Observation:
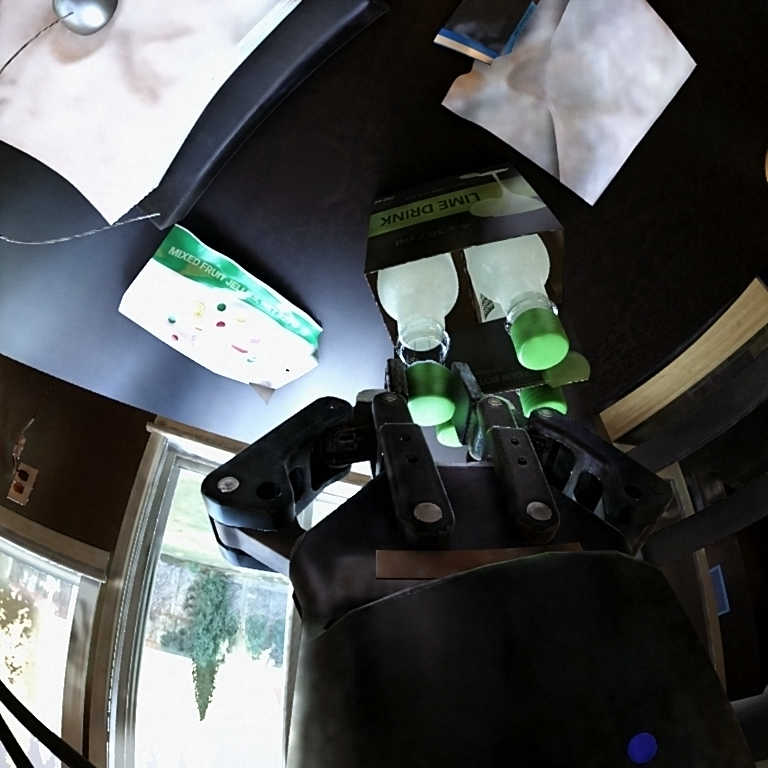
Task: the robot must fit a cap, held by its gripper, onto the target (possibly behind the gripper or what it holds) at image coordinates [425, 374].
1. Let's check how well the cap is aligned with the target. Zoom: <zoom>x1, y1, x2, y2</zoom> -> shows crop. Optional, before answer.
<zoom>380, 330, 480, 430</zoom>
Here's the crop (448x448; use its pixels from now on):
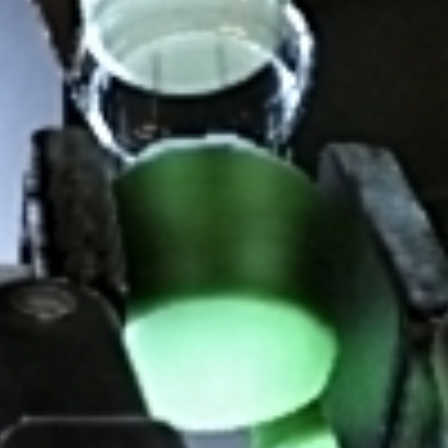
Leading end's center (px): (206, 222)
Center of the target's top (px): (202, 198)
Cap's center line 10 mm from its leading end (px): (211, 301)
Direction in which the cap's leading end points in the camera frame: [0.01, -0.79, 0.62]
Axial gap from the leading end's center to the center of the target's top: 5.4 mm
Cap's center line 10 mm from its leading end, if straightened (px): (212, 300)
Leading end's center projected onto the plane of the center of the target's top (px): (202, 183)

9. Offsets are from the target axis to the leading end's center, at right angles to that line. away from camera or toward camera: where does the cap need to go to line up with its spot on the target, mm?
away from camera, 2.5 mm
